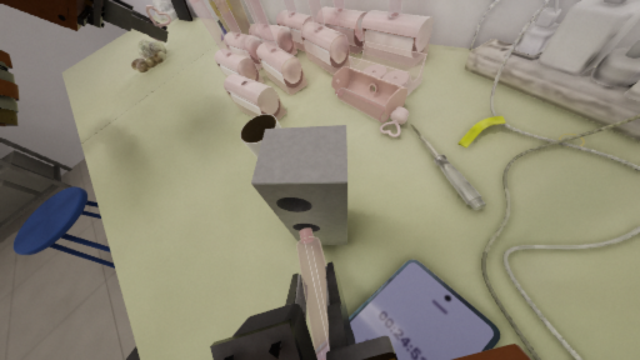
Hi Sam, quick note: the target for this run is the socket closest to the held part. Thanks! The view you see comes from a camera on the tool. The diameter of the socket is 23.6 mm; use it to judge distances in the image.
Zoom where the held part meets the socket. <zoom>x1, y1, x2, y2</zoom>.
<zoom>200, 190, 350, 340</zoom>
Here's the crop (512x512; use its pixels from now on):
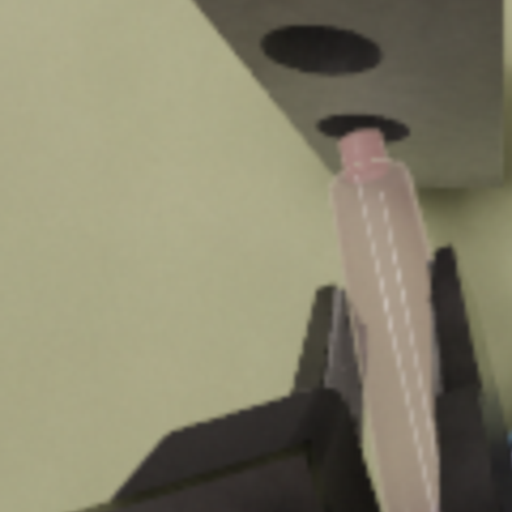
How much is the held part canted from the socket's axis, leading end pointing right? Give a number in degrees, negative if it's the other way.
-17
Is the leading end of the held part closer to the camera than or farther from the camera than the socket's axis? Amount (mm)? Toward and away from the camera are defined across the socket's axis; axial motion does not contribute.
Hard to tell from this view: somewhere between 11.0 mm closer and 4.0 mm farther. I'd look again from closer, or from another side.
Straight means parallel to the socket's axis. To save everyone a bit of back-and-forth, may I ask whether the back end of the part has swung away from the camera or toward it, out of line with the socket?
Toward
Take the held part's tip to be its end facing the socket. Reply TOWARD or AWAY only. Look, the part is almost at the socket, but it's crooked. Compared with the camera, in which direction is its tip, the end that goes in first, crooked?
AWAY
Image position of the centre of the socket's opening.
(363, 129)
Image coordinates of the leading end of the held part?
(359, 138)
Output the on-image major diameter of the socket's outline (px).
94 px
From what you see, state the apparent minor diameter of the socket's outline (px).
29 px
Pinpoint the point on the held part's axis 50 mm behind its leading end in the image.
(408, 362)
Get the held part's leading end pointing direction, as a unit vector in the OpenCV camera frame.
[-0.24, -0.80, 0.54]
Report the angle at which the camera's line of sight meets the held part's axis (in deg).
70 degrees
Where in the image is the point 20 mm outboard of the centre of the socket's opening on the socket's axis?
(356, 211)
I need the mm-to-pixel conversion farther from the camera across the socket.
1.2
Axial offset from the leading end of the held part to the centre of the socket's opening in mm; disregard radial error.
2.7 mm
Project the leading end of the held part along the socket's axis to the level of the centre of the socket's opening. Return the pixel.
(360, 127)
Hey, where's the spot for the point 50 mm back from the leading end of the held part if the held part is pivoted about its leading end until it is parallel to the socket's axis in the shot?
(339, 371)
